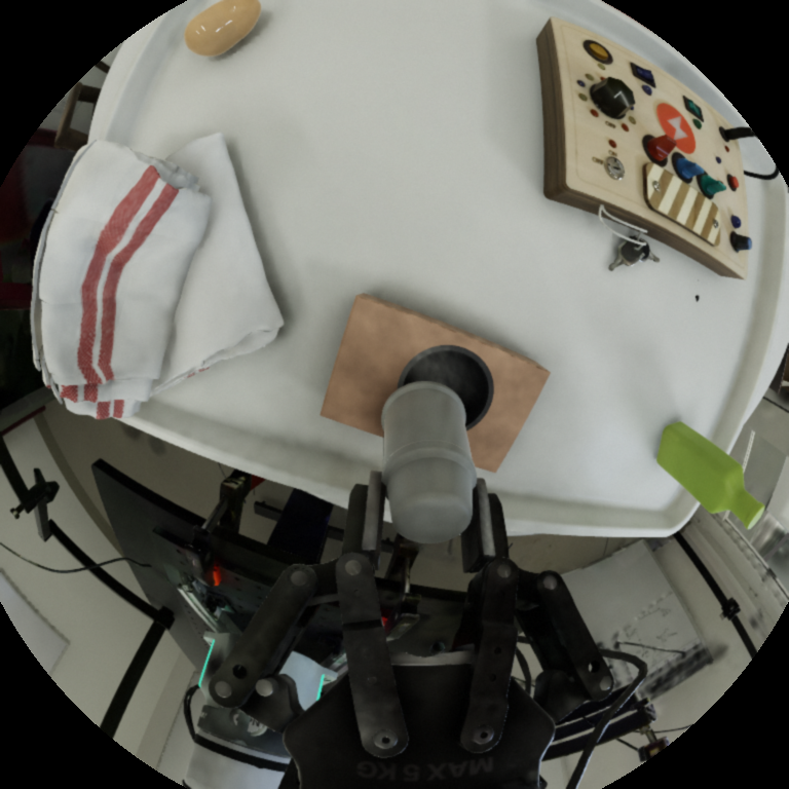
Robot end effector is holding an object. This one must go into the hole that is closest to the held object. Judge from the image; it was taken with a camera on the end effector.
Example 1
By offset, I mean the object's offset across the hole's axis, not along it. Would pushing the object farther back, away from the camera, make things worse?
Yes
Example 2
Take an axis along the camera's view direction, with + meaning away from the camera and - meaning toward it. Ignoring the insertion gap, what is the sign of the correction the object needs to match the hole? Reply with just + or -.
-
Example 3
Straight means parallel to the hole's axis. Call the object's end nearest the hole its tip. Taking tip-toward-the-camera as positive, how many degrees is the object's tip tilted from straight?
6.6 degrees
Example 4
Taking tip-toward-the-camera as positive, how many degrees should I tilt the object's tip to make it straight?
-6.6 degrees
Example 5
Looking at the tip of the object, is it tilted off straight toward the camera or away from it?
Toward
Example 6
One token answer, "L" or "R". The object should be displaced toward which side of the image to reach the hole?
R
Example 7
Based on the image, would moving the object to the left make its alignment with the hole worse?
Yes
